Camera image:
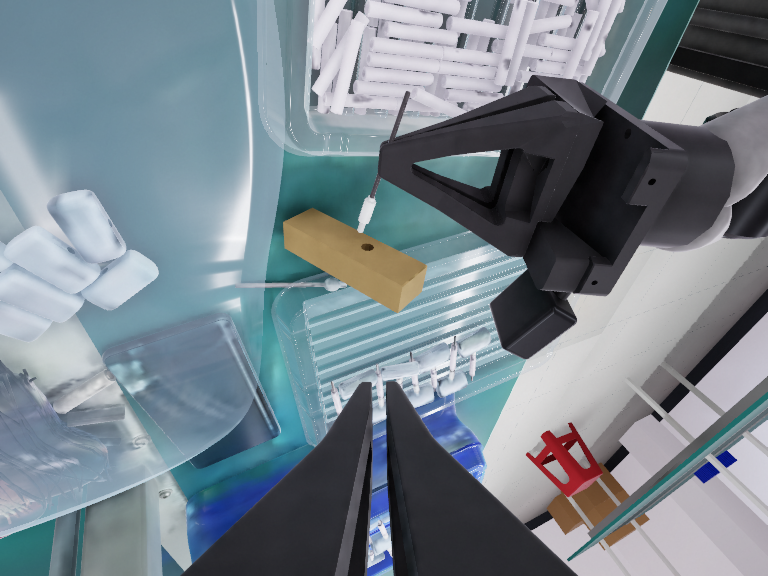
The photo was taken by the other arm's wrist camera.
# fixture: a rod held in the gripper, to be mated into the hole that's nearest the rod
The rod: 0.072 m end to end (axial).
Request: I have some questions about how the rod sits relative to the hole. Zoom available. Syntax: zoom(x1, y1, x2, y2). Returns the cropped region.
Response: zoom(300, 170, 400, 270)
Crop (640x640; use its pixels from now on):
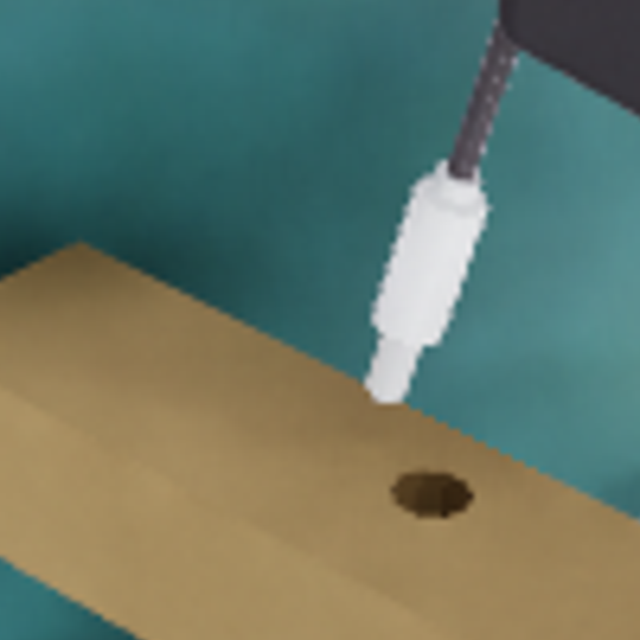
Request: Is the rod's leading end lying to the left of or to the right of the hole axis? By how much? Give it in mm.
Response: 4.7 mm left
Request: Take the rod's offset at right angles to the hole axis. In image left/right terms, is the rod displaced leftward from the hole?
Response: Yes
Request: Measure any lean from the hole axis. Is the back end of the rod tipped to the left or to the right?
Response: right
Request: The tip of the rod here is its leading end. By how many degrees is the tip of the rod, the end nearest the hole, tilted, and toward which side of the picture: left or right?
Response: 12.3° to the left
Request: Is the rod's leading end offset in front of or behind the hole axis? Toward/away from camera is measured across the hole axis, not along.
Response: behind
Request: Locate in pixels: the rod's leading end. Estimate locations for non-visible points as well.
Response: (383, 394)
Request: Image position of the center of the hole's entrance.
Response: (431, 493)
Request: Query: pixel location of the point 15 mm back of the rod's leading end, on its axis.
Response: (437, 238)
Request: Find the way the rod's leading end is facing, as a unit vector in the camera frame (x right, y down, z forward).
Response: [-0.32, 0.72, 0.61]
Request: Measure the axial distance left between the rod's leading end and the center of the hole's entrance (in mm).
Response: 6.9
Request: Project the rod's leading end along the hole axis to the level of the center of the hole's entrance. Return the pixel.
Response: (378, 464)
